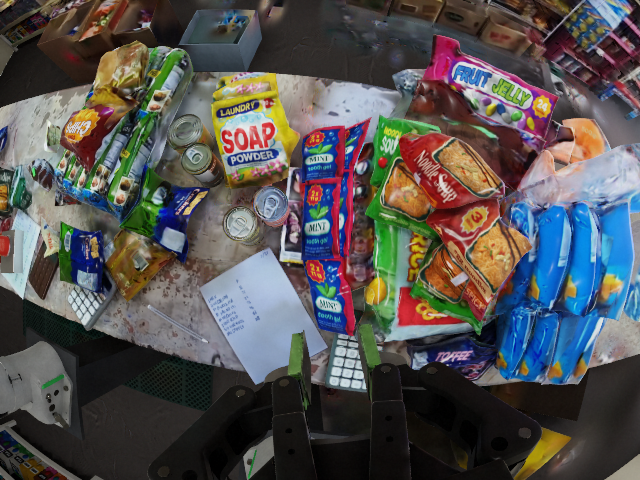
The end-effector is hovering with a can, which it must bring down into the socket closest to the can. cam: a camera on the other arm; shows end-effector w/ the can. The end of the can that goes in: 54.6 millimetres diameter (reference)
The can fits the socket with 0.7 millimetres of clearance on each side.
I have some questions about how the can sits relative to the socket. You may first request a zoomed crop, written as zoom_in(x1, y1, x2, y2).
zoom_in(0, 210, 100, 310)
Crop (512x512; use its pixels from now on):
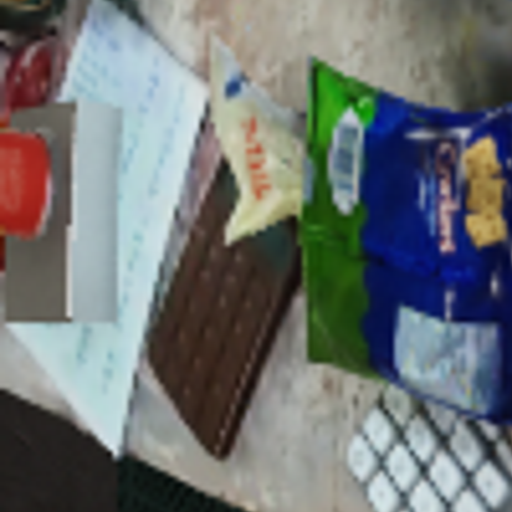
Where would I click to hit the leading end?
(32,185)
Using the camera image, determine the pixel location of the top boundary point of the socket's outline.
(44,126)
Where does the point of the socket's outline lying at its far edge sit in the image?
(17,178)
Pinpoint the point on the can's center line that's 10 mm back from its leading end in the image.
(18,183)
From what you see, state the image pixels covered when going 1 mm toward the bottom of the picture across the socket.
2.0
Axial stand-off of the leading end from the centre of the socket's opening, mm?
Hard to tell from this far: about 0 to 77 mm. A closer look would settle it.
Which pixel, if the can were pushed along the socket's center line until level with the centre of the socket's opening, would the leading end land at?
(40,186)
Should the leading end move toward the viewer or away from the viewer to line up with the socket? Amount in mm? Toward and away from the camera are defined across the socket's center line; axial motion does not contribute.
Hard to tell from this view: probably between 8.0 mm toward and 18.0 mm away. A closer look or another angle would help.
